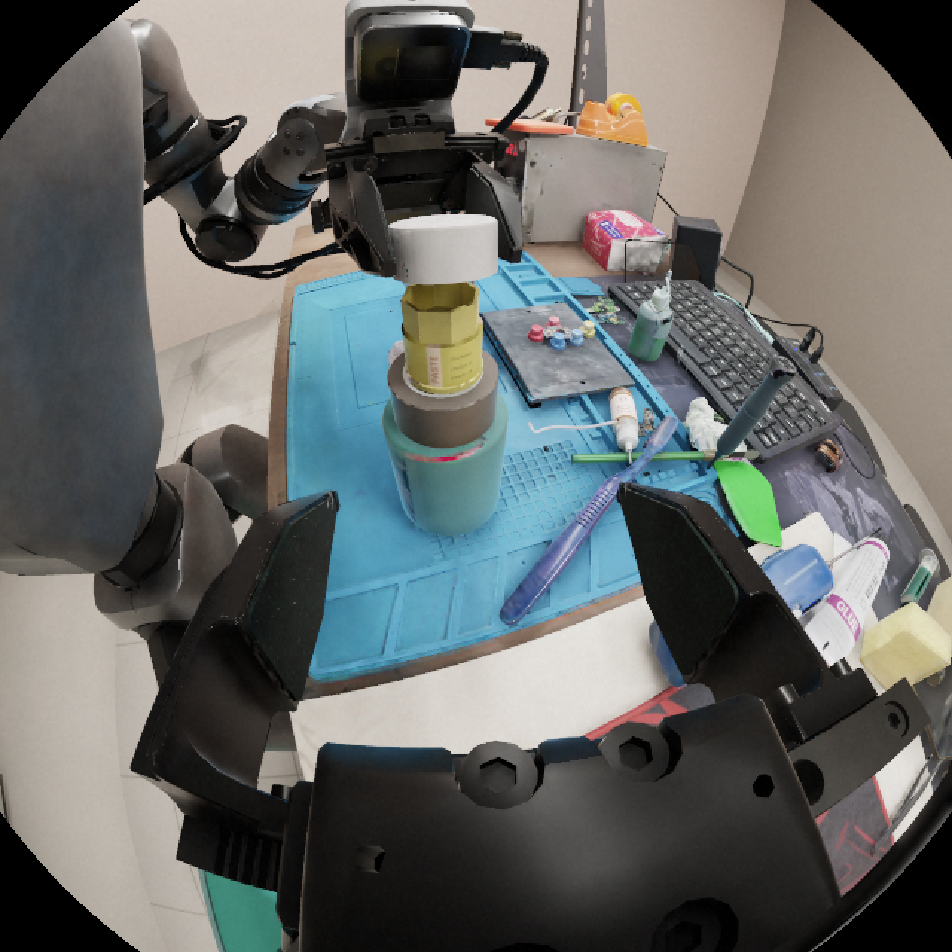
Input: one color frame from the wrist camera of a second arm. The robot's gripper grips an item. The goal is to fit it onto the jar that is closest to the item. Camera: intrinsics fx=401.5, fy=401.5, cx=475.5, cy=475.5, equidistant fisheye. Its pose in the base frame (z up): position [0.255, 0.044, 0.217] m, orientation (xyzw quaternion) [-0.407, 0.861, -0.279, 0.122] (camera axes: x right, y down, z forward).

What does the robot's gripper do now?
Swing the item's back end 12 deg nearer to the camera, pivoting on its lower end. Shift the item 1.8 mm to the left and 13.7 mm further from the camera. Then push it straight on.
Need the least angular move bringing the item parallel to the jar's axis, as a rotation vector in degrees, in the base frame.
[-6, -10, 0]
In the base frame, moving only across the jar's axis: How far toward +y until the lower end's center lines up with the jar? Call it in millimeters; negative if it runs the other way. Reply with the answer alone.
-6.4
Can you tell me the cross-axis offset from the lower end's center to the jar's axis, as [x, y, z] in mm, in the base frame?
[12.2, -6.4, 0.0]
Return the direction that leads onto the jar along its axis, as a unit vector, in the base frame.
[0.00, 0.00, -1.00]
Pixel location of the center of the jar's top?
(440, 293)
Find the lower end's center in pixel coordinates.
(445, 270)
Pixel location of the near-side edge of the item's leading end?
(445, 283)
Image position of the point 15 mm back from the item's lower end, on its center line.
(442, 226)
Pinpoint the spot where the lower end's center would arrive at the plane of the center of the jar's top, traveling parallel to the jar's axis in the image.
(446, 311)
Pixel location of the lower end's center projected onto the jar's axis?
(439, 254)
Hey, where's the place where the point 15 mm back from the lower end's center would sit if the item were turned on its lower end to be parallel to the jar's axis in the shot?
(443, 228)
